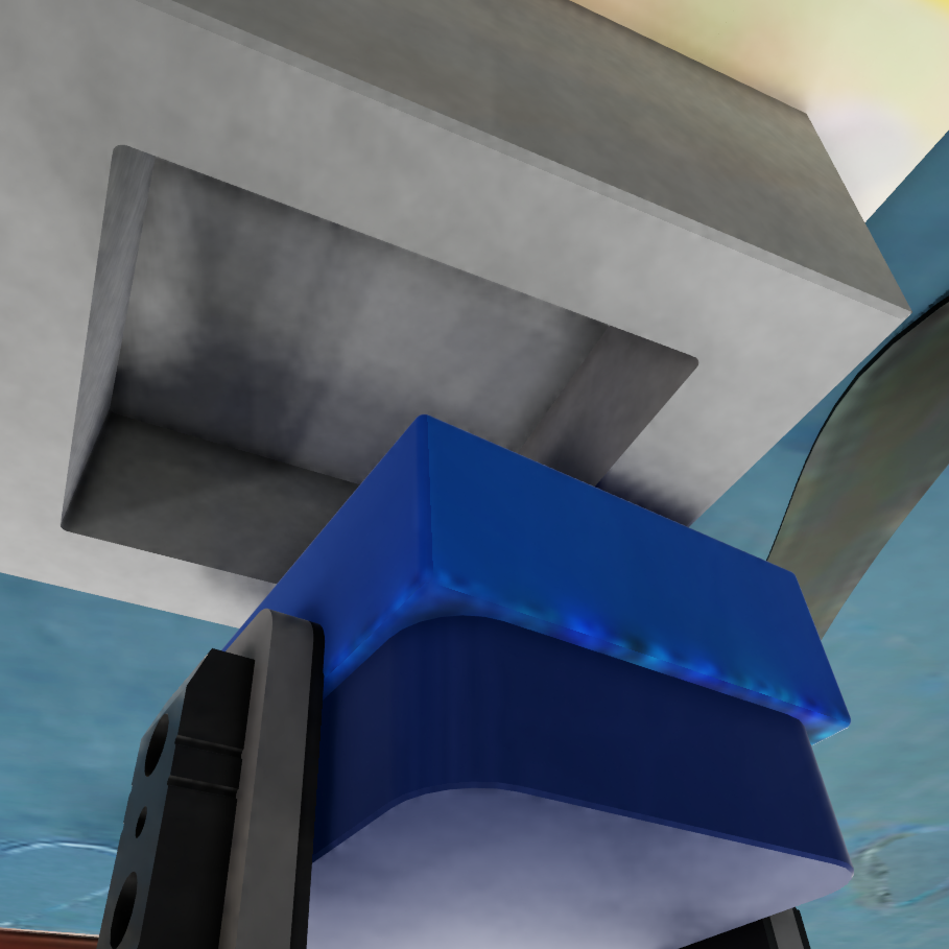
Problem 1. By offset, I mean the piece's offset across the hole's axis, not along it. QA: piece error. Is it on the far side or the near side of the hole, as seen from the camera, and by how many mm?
Far side, 28 mm

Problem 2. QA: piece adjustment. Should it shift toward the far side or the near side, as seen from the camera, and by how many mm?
Near side, 28 mm

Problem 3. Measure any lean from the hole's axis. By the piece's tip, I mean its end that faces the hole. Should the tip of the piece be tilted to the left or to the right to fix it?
The tip should be tilted to the right.

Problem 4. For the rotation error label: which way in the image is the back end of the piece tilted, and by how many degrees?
Right, 4.1°

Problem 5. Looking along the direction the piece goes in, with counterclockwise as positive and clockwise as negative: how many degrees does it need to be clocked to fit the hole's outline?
10.0°

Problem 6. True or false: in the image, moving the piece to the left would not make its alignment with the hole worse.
True

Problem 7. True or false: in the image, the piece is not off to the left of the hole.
True

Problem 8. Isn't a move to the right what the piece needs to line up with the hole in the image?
No
